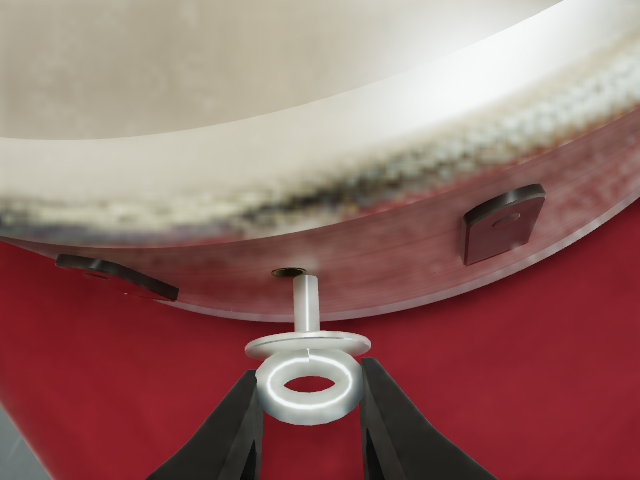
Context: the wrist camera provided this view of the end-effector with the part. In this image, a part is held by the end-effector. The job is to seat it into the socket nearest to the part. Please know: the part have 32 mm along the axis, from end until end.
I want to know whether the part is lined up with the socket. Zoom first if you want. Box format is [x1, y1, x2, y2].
[190, 240, 380, 430]
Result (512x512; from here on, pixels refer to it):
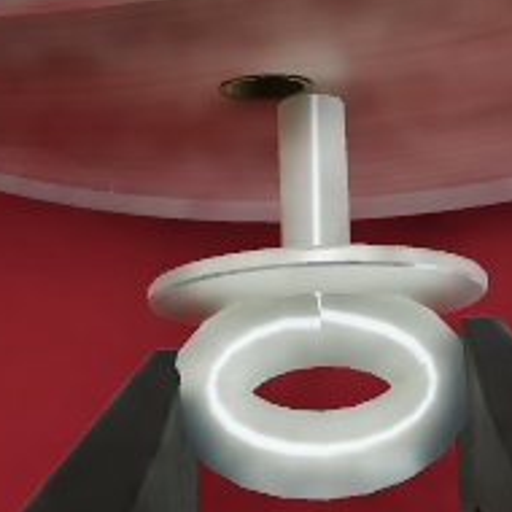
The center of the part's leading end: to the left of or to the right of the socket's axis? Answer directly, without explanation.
Right
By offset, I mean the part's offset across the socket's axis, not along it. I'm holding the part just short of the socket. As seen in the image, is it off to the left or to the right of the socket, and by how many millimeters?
To the right, 3.7 mm
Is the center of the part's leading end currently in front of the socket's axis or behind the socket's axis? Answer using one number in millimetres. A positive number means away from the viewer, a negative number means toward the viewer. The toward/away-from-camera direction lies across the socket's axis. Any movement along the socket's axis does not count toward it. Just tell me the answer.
2.0
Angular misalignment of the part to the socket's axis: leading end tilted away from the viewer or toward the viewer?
Away
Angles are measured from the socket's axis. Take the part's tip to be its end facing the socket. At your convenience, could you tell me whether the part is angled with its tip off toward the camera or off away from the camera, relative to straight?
Away
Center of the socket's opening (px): (266, 90)
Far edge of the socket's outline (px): (267, 99)
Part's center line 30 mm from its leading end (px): (325, 477)
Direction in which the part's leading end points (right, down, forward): [-0.05, -0.92, 0.40]
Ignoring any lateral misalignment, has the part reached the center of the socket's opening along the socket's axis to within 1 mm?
Yes
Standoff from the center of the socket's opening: 1.0 mm
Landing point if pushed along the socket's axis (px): (310, 94)
